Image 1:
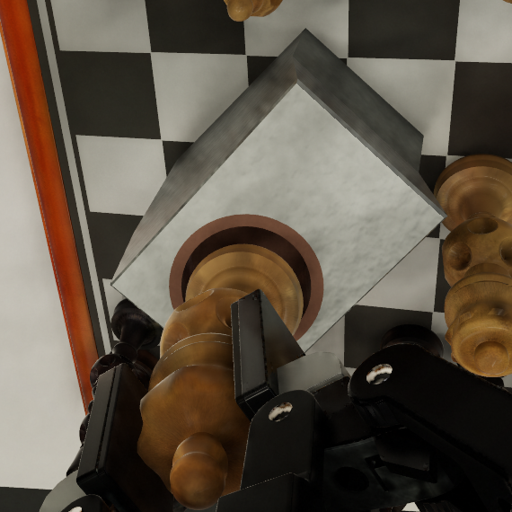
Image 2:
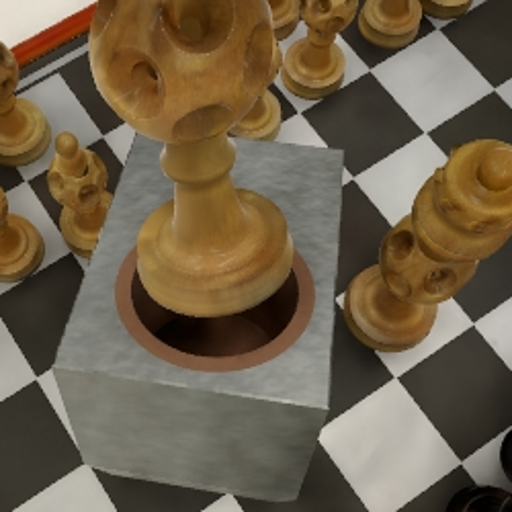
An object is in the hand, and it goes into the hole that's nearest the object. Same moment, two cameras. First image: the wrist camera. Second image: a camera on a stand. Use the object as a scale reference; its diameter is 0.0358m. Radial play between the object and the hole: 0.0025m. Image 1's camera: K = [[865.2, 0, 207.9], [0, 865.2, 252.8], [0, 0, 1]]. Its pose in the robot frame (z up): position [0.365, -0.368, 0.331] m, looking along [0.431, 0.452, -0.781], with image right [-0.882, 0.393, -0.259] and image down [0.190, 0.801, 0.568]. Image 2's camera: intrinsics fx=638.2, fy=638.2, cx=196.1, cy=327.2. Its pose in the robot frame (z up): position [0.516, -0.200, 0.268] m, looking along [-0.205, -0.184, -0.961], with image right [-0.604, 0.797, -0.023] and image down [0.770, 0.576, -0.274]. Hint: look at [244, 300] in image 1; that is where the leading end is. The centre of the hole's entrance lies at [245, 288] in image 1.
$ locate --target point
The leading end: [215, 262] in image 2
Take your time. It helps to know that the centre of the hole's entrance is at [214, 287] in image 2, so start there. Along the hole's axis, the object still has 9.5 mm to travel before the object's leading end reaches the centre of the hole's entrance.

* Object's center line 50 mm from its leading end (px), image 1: [223, 350]
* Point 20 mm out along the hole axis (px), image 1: [244, 313]
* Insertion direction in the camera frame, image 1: [0.06, -0.33, 0.94]
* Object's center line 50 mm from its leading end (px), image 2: [181, 55]
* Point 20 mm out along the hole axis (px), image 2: [217, 229]
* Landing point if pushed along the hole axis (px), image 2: [214, 288]
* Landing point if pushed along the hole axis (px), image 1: [245, 288]
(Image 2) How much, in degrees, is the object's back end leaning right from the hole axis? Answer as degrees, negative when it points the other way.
-9
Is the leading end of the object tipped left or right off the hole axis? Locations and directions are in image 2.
Right
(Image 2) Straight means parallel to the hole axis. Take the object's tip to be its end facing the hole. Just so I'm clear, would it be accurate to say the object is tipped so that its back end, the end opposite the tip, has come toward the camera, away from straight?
No
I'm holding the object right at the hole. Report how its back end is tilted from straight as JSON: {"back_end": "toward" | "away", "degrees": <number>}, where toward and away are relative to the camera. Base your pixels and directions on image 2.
{"back_end": "away", "degrees": 4}
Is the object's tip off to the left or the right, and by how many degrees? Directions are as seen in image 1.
The right, 5°
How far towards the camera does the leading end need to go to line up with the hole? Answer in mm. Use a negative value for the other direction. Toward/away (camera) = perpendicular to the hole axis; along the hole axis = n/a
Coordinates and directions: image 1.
0
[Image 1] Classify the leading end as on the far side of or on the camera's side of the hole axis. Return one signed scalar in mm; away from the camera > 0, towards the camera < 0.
0
